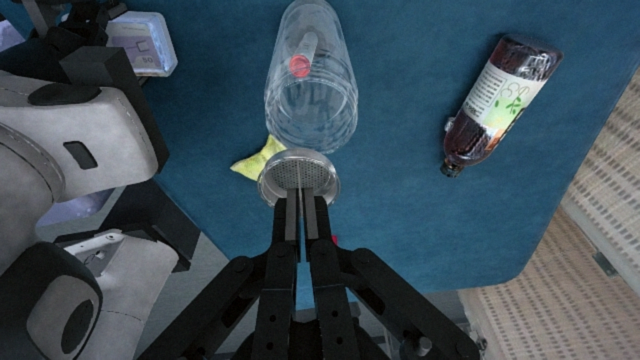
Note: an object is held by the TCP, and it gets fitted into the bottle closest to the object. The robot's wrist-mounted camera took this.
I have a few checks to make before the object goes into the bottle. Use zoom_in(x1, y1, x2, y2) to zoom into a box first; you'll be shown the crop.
zoom_in(210, 60, 400, 250)
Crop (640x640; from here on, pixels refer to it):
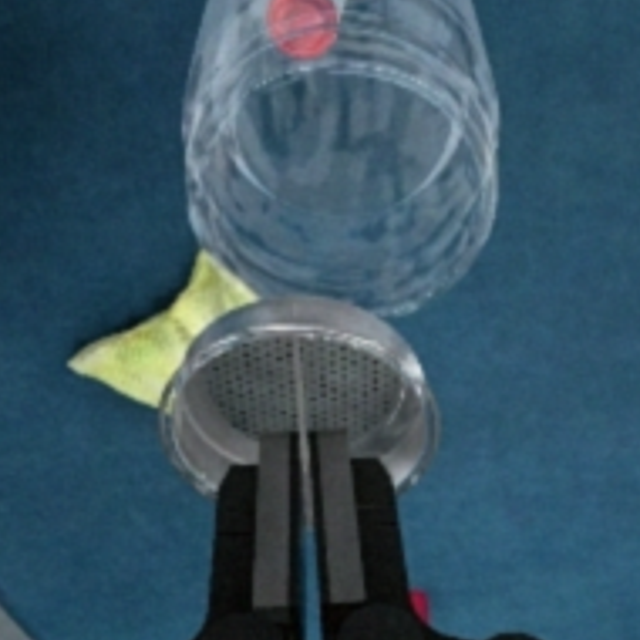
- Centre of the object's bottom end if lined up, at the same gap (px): (343, 281)
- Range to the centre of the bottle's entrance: 18.2 cm
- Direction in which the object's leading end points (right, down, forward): [-0.02, -0.69, 0.72]
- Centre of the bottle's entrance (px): (342, 209)
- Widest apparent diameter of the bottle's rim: 281 px
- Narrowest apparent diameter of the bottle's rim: 240 px
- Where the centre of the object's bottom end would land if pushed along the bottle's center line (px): (304, 310)
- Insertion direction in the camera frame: [-0.03, -0.70, 0.71]
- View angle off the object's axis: 42 degrees
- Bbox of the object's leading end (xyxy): [186, 293, 416, 462]
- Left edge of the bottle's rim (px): (200, 205)
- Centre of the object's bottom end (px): (302, 384)
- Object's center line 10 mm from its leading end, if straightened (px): (301, 422)
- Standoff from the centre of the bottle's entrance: 22.7 mm
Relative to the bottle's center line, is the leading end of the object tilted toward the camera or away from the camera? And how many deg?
Away, 1 degree
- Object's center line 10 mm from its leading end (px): (300, 421)
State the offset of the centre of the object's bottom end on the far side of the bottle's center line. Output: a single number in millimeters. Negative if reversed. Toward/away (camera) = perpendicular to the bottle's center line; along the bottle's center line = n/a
24.9
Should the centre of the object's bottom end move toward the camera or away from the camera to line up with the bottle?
Toward
